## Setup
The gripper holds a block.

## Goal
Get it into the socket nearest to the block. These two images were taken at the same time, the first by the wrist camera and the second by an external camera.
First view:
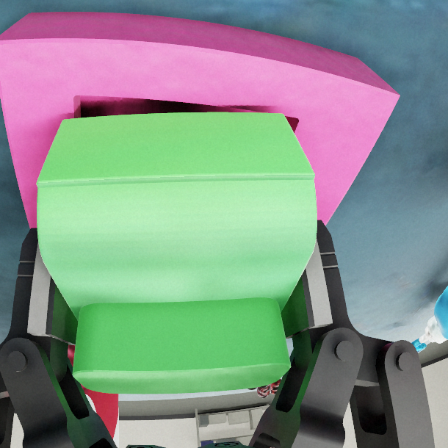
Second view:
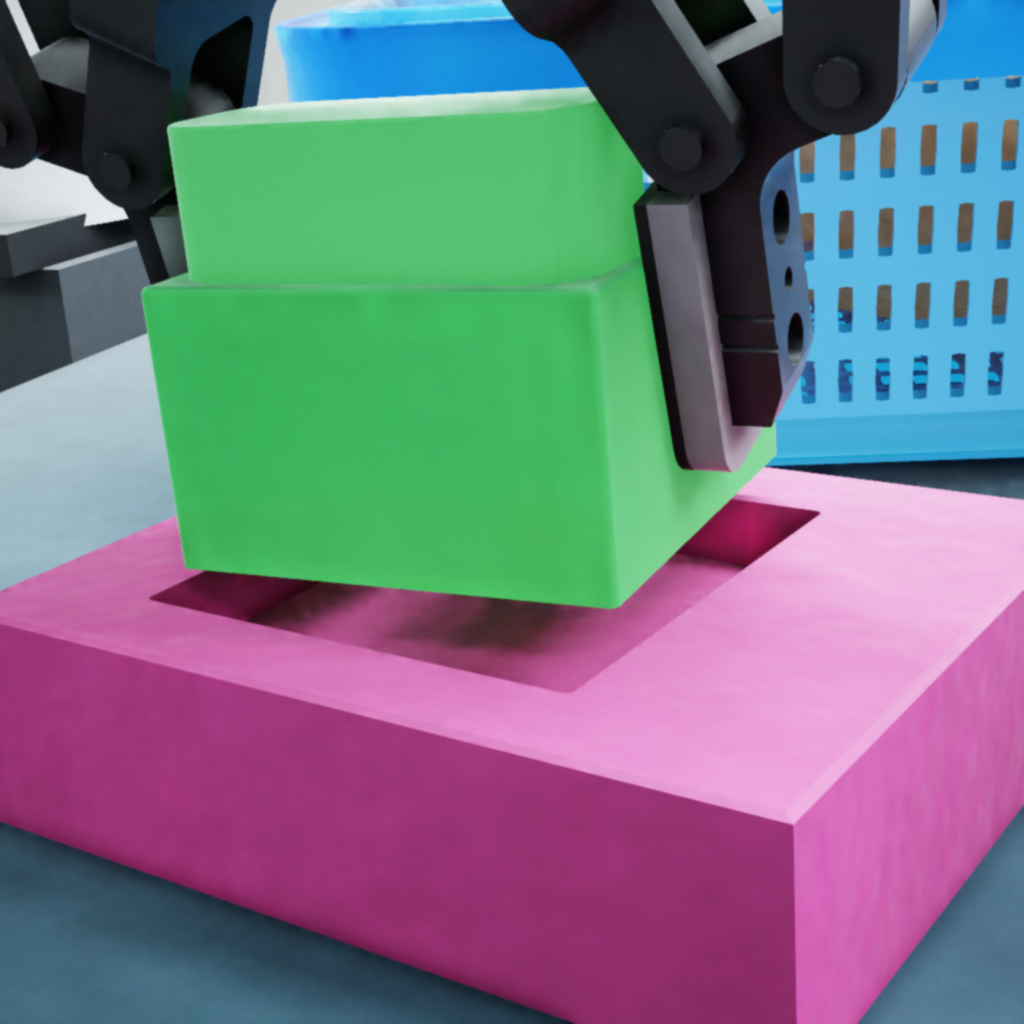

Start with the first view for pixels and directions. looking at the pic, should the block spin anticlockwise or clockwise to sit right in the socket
clockwise
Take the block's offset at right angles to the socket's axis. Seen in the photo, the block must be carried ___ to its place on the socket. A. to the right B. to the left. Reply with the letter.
A
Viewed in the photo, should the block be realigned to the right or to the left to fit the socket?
Right
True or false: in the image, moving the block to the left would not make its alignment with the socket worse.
False
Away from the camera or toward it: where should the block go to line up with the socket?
Away from it
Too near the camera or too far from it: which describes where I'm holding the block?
Too near the camera.
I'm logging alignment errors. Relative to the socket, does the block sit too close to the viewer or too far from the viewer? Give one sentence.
It sits too close to the viewer.
